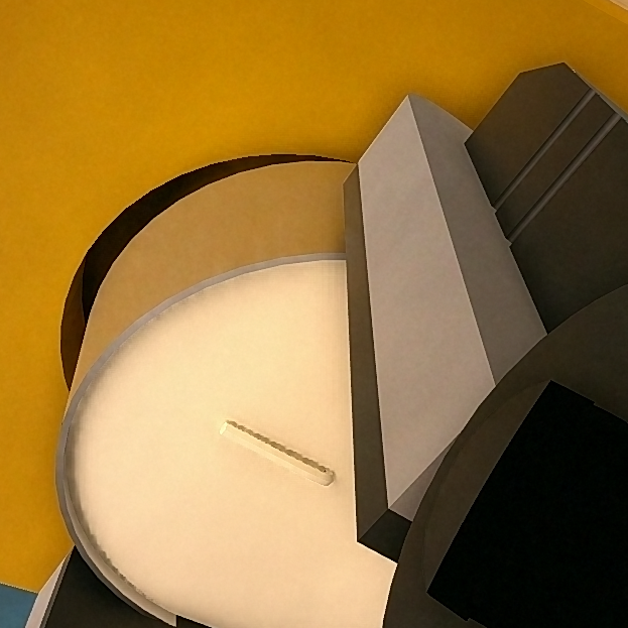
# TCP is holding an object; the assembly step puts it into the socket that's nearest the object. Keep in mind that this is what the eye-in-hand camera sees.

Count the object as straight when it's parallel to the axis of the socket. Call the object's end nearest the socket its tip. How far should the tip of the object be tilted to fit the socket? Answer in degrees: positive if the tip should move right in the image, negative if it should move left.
+4°

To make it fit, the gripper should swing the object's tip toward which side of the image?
Right

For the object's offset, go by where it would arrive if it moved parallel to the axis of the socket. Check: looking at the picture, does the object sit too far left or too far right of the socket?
Too far right

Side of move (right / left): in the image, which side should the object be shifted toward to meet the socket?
Left

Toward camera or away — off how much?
2 mm toward the camera.
